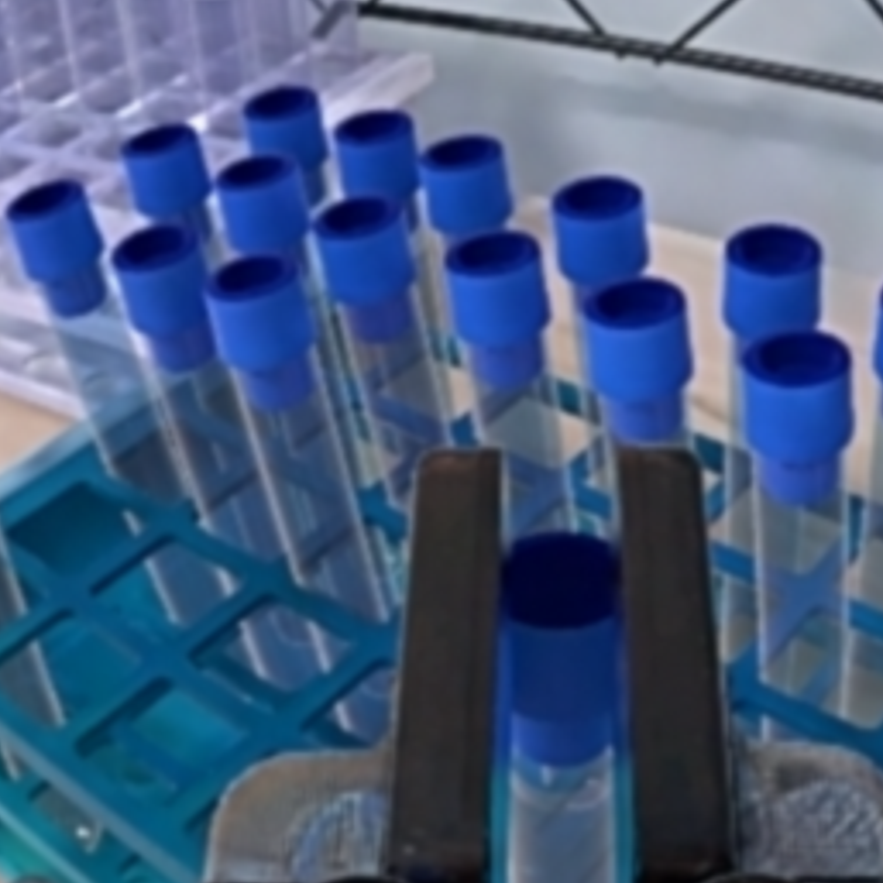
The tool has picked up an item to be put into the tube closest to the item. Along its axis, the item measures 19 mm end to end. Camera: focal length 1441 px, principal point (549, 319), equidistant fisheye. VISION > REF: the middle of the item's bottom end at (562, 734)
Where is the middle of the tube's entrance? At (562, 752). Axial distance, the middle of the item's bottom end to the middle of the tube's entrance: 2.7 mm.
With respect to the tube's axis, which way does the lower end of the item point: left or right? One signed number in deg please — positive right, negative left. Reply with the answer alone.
-1

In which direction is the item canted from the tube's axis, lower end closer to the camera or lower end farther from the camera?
closer

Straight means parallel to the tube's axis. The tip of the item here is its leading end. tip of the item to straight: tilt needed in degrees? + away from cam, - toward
+3°

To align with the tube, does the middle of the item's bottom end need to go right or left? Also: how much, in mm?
0.1 mm left
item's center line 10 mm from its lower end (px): (561, 654)
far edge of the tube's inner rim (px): (560, 713)
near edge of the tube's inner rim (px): (563, 793)
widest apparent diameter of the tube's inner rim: 107 px
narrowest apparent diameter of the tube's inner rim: 80 px
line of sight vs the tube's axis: 40°
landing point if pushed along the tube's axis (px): (563, 752)
